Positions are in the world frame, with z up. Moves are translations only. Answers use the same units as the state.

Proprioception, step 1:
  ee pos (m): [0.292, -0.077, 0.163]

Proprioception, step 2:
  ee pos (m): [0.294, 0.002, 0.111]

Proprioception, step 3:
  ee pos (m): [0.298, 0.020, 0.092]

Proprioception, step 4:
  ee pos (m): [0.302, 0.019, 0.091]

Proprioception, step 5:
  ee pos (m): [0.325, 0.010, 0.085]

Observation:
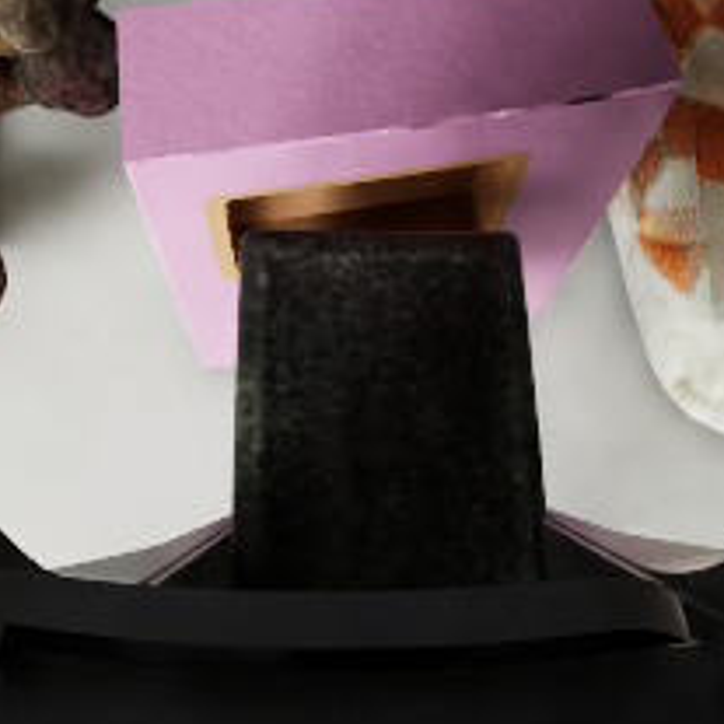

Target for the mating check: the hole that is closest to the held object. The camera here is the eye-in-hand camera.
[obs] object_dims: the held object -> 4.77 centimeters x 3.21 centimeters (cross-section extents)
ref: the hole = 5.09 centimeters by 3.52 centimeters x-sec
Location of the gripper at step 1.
[0.292, -0.077, 0.163]
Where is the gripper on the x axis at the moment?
0.325
